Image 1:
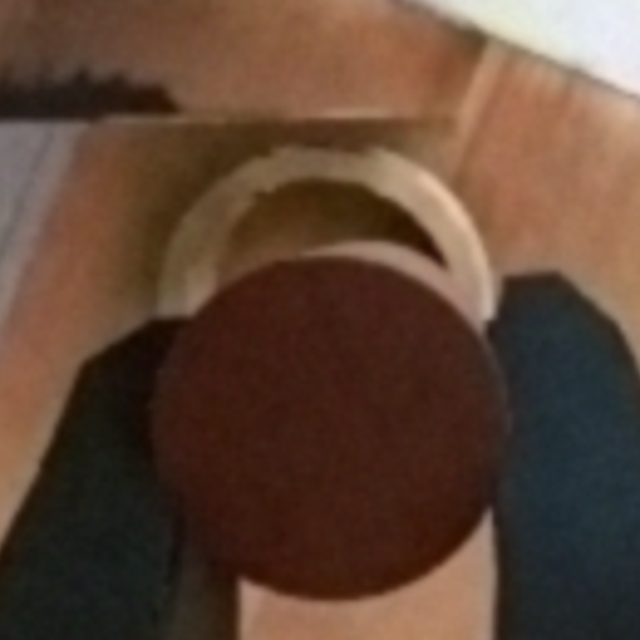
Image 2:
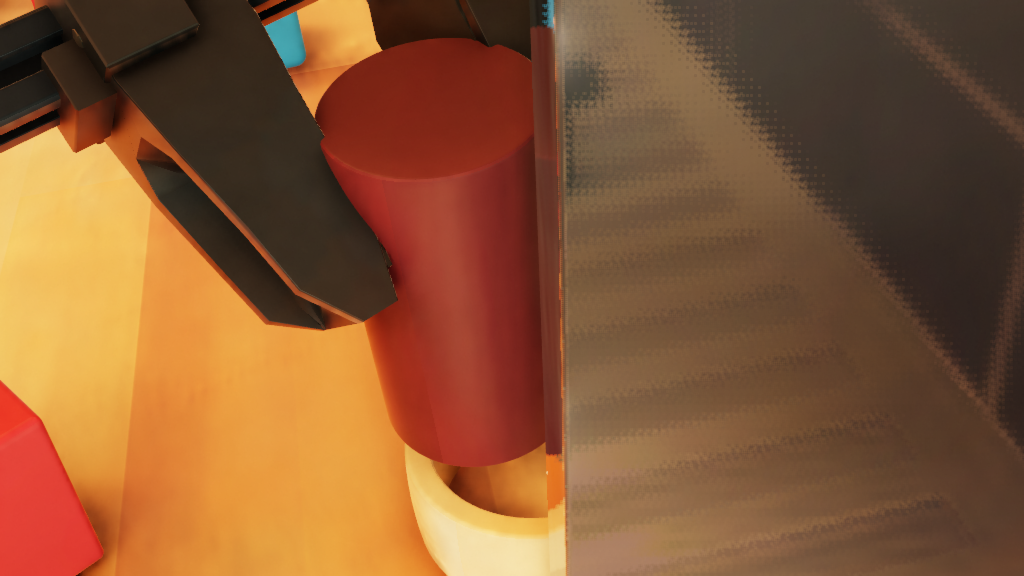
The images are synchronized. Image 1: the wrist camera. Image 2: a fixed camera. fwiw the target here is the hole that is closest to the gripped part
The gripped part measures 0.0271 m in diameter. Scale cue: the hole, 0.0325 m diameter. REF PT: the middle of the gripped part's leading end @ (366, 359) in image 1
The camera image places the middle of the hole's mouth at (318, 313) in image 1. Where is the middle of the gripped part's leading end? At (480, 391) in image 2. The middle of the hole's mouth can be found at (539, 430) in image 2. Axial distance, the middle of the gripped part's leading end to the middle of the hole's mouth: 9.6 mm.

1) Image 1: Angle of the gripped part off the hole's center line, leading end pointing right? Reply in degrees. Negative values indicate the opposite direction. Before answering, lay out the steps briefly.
Leading end at (366, 359)
50 mm back along its center line: (328, 431)
If it were straight, that would be at (290, 491)
The difference has a component of 37.9 px right
At about 13.11 px/mm, that's 37.9 / 13.11 = 2.9 mm
Its back end leans asin(2.9 / 50) = 3° that way, so its leading end points left
Answer: -3
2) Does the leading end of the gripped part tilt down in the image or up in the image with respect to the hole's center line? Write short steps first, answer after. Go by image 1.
Leading end at (366, 359)
50 mm back along its center line: (328, 431)
If it were straight, that would be at (290, 491)
The difference has a component of 60.3 px up in the image
At about 12.4 px/mm, that's 60.3 / 12.4 = 4.9 mm
Its back end leans asin(4.9 / 50) = 6° that way, so its leading end points down in the image
Answer: down
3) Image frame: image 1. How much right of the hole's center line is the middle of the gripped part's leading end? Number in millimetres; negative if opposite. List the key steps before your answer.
Leading end at (366, 359), hole at (318, 313)
Gap along the axis ≈ 9.6 mm
Pushed straight in, it lands at (375, 343)
Its miss has a component of 56.7 px right
Scale that way ≈ 8.26 px/mm
Offset = 56.7 / 8.26 = 6.9 mm
Answer: 6.9
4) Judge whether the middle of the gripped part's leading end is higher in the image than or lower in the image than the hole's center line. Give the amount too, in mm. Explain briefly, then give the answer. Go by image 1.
Leading end at (366, 359), hole at (318, 313)
Gap along the axis ≈ 9.6 mm
Pushed straight in, it lands at (375, 343)
Its miss has a component of 28.1 px down in the image
Scale that way ≈ 8.07 px/mm
Offset = 28.1 / 8.07 = 3.5 mm
Answer: 3.5 mm lower
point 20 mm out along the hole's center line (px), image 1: (290, 345)
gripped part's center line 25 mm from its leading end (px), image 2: (459, 266)
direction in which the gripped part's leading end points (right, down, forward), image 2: [0.09, 0.70, 0.70]
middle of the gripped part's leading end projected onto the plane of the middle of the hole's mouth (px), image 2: (488, 438)
